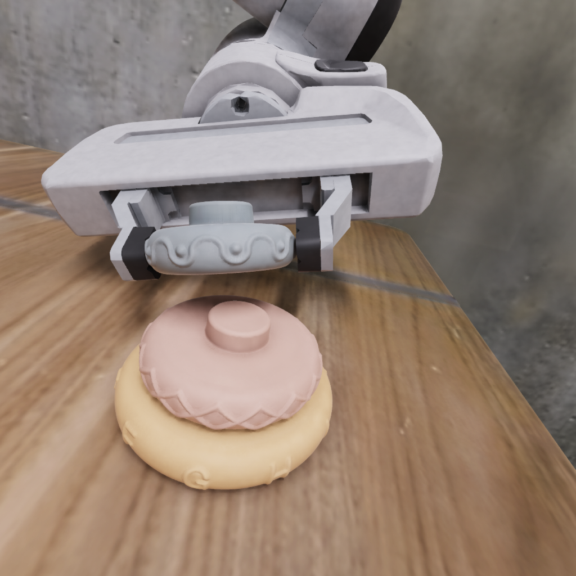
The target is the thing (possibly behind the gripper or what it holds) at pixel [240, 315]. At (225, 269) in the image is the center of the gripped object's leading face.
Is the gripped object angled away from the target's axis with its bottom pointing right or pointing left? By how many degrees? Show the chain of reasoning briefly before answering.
Bottom at (225, 269)
20 mm back along its center line: (221, 221)
If it were straight, that would be at (230, 224)
The difference has a component of 10.1 px left
At about 2.51 px/mm, that's 10.1 / 2.51 = 4.0 mm
Its rear end leans asin(4.0 / 20) = 12° that way, so its bottom points right
=> 12 degrees right
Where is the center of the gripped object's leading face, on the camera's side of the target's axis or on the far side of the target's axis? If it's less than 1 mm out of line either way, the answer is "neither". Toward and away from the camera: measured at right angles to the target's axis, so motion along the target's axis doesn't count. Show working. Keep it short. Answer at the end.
Bottom at (225, 269), target at (240, 315)
Gap along the axis ≈ 13.0 mm
Pushed straight on, it lands at (221, 295)
Its miss has a component of 17.3 px away from the camera
Scale that way ≈ 1.23 px/mm
Offset = 17.3 / 1.23 = 14.1 mm
=> Far side
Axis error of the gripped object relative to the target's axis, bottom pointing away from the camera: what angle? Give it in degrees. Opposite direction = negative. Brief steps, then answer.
If it were straight, the gripped object would be seen about 64° from end-on
It's seen about 86° from end-on
Its rear end leans 86 - 64 = 22° away from the camera, so its bottom points towards the camera
=> -22
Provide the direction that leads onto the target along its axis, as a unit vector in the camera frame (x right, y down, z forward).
[-0.20, 0.87, 0.45]
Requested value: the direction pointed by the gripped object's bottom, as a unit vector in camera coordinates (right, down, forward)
[0.04, 0.99, 0.13]
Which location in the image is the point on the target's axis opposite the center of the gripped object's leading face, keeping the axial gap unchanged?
(244, 287)
